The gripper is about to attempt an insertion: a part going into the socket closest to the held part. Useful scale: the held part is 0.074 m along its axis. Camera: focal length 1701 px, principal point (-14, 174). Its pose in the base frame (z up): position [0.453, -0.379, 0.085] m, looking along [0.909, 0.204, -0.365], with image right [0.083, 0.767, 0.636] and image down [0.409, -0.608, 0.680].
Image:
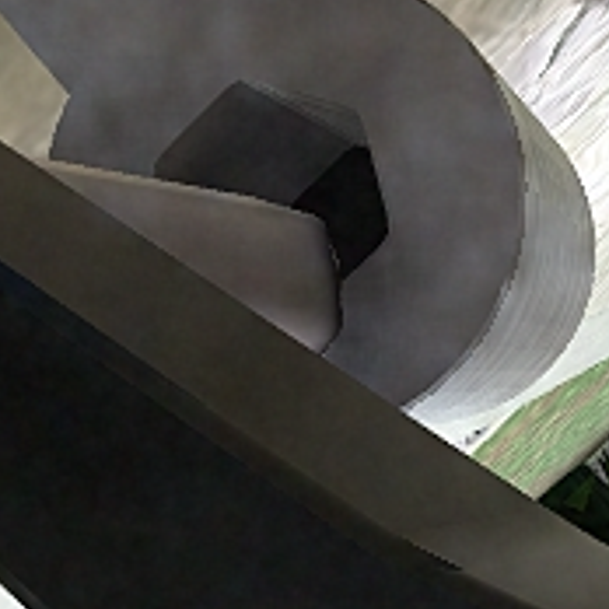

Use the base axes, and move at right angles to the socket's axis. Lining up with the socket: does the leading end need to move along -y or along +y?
+y

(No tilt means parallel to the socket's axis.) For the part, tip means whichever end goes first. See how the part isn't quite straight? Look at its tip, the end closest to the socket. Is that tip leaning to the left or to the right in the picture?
Right

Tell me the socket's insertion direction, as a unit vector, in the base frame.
[0.90, 0.44, 0.00]

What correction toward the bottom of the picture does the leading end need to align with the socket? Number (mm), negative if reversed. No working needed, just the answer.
-5.6

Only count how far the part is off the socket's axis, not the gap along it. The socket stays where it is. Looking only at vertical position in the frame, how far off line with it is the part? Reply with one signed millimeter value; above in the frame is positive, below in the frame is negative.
-5.6 mm

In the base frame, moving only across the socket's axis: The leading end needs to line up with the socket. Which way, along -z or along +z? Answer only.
-z

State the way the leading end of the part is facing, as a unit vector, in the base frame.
[0.72, 0.62, 0.30]

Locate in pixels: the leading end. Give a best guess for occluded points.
(269, 298)

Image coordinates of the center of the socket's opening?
(267, 198)

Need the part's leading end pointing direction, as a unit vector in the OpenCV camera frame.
[0.73, 0.12, 0.67]

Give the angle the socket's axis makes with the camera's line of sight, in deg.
16°

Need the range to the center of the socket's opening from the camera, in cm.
9.5 cm

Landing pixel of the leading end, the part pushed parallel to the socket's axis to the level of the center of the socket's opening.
(287, 300)

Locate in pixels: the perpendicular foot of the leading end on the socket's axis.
(249, 191)

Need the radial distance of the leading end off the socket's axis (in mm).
5.7 mm
